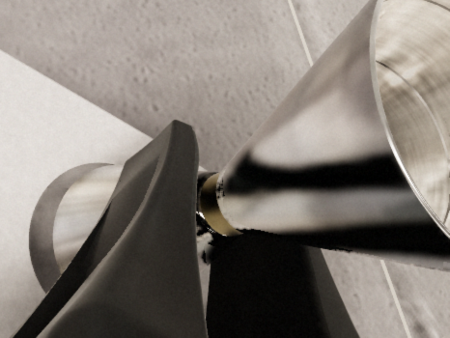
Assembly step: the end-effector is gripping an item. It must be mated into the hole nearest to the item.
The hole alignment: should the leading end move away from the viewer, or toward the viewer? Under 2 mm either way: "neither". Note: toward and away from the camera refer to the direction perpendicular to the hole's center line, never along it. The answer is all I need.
Toward
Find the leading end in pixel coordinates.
(124, 239)
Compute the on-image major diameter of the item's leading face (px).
156 px
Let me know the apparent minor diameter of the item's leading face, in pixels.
135 px
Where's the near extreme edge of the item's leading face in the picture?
(56, 264)
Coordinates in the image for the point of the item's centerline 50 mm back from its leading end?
(231, 202)
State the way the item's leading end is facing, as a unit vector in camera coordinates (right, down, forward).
[-0.47, 0.32, 0.83]
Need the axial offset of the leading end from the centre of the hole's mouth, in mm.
1.9 mm
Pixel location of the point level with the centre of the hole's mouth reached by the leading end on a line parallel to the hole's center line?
(121, 240)
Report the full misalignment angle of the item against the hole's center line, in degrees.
0°
